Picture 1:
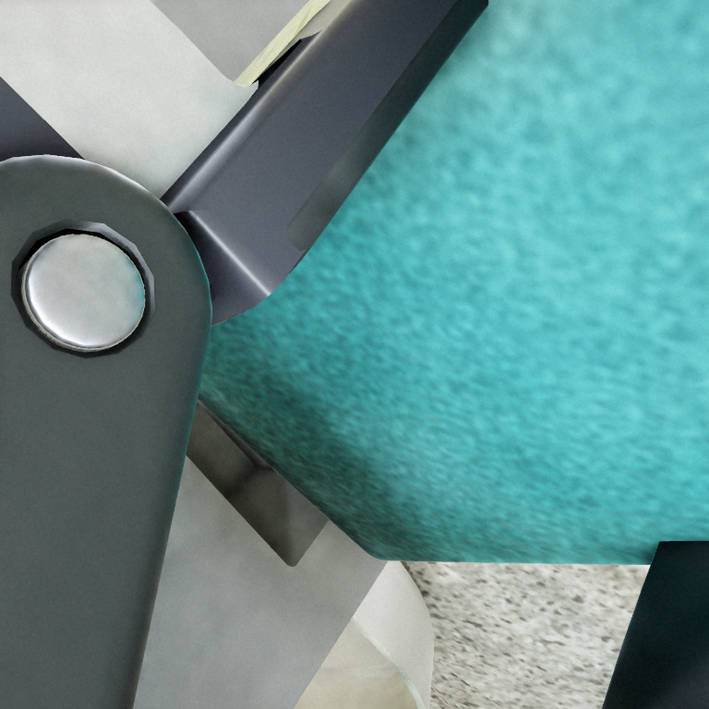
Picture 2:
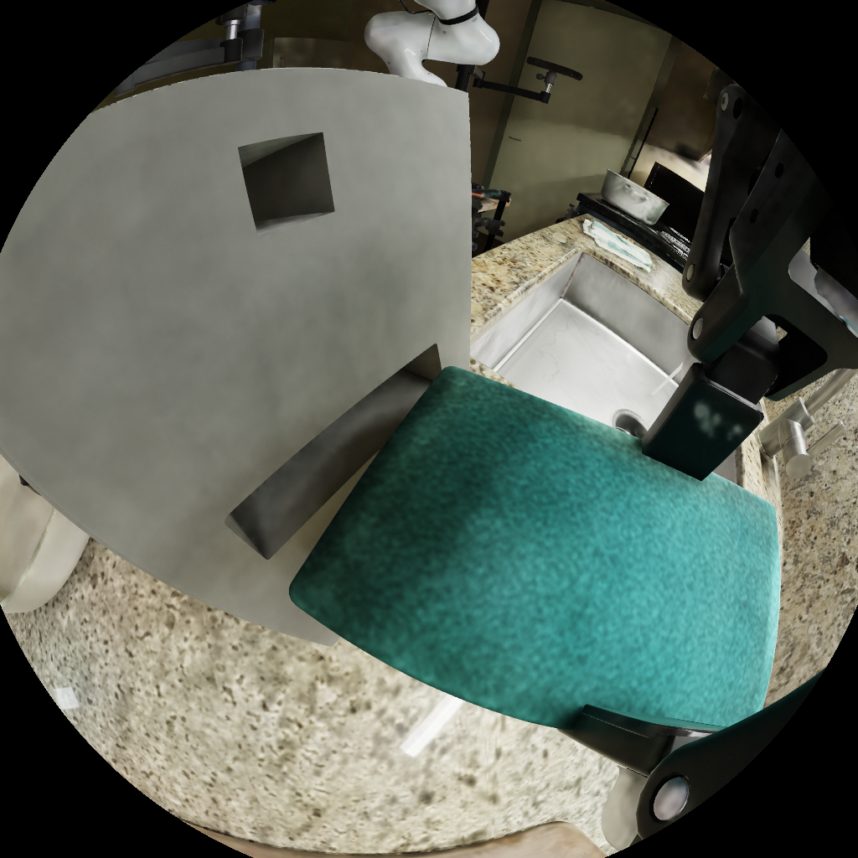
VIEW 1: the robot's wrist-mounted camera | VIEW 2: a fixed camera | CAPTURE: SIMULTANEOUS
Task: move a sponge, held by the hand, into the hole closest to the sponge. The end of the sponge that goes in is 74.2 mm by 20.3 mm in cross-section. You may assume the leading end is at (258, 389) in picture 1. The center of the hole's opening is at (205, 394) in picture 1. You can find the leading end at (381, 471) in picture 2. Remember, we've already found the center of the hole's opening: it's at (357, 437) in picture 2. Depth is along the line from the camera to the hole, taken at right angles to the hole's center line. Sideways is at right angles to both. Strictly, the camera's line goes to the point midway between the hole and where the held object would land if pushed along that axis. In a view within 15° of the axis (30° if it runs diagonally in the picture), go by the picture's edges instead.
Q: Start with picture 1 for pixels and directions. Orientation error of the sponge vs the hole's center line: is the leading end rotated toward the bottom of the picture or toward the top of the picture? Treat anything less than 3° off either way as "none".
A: down

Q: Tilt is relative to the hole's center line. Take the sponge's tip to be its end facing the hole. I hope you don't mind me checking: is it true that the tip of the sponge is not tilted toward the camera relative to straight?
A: Yes

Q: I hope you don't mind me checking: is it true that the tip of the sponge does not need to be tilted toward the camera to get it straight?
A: No

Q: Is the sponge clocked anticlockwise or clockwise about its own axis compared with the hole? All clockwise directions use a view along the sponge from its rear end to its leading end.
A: anticlockwise

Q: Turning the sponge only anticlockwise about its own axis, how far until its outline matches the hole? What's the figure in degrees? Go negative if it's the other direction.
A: -3.0

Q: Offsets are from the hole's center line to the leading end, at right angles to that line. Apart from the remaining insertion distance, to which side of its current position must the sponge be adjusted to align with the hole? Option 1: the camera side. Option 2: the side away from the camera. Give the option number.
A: 1

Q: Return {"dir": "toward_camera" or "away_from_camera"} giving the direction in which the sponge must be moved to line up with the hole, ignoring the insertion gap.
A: {"dir": "toward_camera"}
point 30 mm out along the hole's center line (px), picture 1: (308, 402)
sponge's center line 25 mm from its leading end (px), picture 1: (345, 360)
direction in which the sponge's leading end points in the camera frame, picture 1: [-0.60, 0.20, 0.78]
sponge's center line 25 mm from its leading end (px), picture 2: (477, 515)
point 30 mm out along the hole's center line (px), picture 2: (459, 498)
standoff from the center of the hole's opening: 9 mm
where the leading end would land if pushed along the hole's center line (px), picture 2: (354, 454)
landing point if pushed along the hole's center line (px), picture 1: (229, 388)

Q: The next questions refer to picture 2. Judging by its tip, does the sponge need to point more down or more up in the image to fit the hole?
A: up

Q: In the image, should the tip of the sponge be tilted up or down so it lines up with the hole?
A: up
